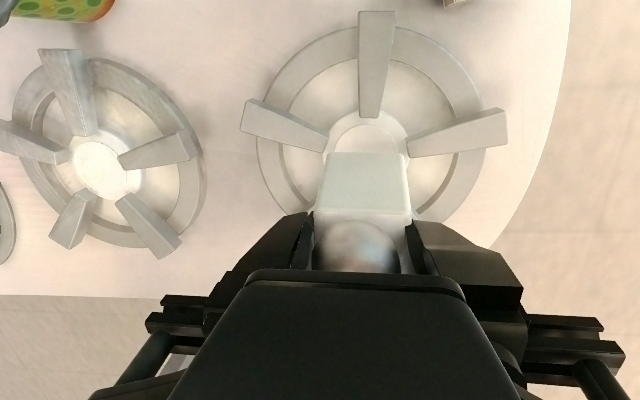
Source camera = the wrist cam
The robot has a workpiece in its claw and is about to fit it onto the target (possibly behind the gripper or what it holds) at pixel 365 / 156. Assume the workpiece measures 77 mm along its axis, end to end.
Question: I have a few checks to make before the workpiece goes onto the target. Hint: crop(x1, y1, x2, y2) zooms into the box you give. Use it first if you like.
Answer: crop(190, 60, 480, 350)
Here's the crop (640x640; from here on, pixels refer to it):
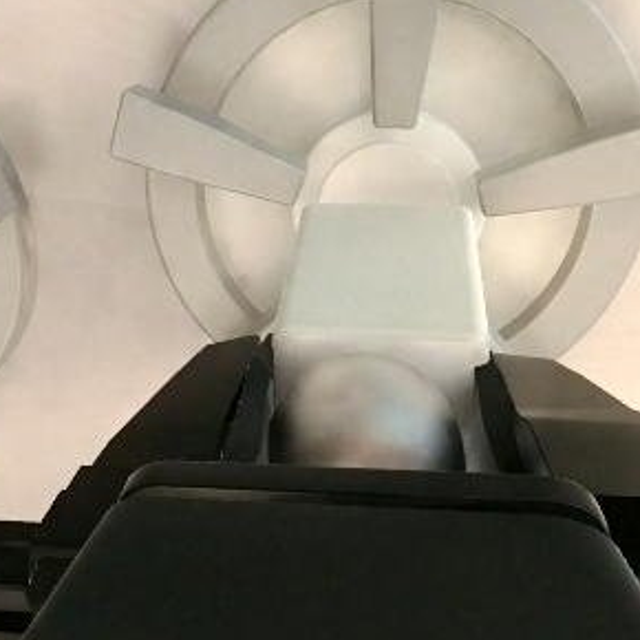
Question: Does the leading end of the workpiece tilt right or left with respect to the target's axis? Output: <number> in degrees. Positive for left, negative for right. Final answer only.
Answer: 0
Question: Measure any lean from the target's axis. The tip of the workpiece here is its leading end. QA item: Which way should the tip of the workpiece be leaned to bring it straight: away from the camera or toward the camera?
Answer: The tip should be leaned 2° toward the camera.
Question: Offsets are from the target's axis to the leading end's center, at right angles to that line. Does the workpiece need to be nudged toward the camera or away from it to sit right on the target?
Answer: Toward it
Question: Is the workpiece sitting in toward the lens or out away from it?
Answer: out
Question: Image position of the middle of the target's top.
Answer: x=386, y=213
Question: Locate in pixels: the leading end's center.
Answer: x=382, y=282
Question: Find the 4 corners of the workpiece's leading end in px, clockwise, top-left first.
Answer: x=301, y=201, x=472, y=204, x=459, y=358, x=303, y=351
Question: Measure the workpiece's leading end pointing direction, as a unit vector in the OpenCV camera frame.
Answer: [0.14, -0.40, 0.91]
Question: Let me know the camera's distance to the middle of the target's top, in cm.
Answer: 18.2 cm
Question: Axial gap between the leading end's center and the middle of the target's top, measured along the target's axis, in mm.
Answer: 33.5 mm
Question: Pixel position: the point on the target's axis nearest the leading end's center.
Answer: x=385, y=261
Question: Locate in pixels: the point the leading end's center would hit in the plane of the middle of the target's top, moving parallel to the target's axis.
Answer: x=384, y=231
